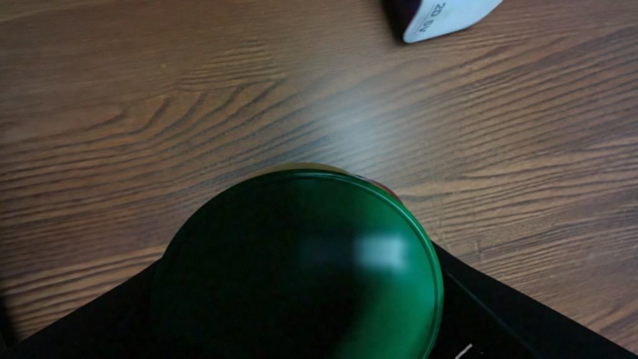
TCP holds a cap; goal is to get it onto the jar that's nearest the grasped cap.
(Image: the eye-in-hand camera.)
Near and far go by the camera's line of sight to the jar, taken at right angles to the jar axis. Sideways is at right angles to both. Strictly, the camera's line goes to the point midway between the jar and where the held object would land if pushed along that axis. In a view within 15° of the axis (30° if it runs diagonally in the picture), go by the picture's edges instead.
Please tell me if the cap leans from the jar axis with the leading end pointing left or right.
right

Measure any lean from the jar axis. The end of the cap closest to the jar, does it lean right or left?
It leans right.

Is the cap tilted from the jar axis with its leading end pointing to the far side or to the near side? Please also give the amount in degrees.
8.0 deg to the near side

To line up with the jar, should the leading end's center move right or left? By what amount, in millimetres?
22.4 mm right

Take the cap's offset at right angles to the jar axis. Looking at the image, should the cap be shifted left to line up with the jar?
No

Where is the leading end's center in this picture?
[304, 265]

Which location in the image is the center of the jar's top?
[355, 237]

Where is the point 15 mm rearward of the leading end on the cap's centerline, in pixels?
[305, 298]

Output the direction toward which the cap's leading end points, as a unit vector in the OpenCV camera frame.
[-0.09, -0.12, 0.99]

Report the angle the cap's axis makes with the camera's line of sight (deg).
29.8

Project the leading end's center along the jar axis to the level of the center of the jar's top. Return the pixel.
[302, 239]

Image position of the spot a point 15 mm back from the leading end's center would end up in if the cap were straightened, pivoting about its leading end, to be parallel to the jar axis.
[305, 288]
